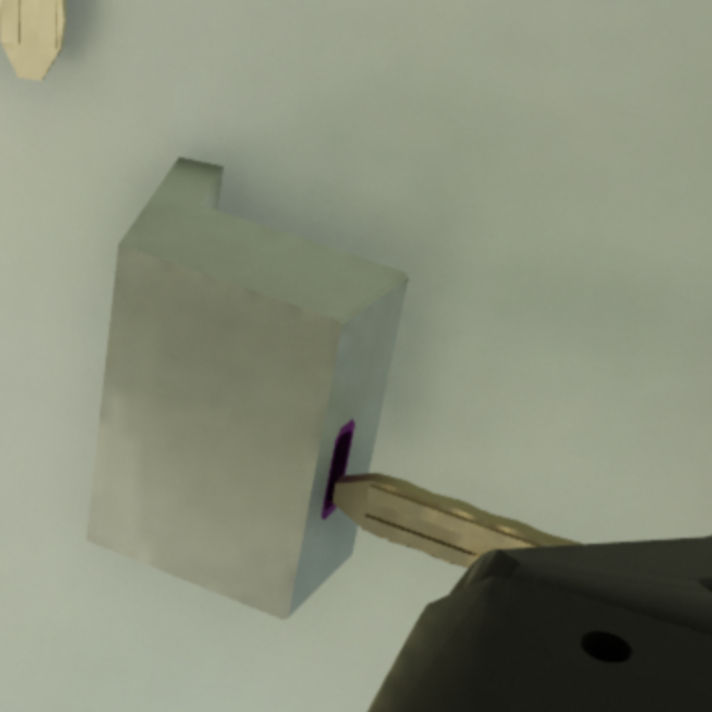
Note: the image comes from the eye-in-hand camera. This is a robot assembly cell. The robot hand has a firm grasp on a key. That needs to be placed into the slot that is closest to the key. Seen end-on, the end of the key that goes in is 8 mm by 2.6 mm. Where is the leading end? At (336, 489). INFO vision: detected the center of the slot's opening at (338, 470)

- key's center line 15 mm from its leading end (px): (460, 534)
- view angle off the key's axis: 77°
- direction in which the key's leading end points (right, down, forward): [-0.92, -0.34, 0.21]
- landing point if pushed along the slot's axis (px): (326, 485)

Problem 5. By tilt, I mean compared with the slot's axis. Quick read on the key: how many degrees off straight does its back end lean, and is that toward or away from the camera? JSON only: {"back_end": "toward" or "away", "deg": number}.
{"back_end": "away", "deg": 4}

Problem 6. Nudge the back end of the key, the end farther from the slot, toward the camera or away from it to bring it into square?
Toward the camera

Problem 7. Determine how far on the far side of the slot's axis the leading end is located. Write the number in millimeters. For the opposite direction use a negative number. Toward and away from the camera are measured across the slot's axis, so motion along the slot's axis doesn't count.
-2

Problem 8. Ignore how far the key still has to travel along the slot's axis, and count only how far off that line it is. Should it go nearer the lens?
No

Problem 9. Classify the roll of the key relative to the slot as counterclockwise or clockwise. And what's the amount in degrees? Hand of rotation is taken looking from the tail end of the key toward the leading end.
counterclockwise, 12°
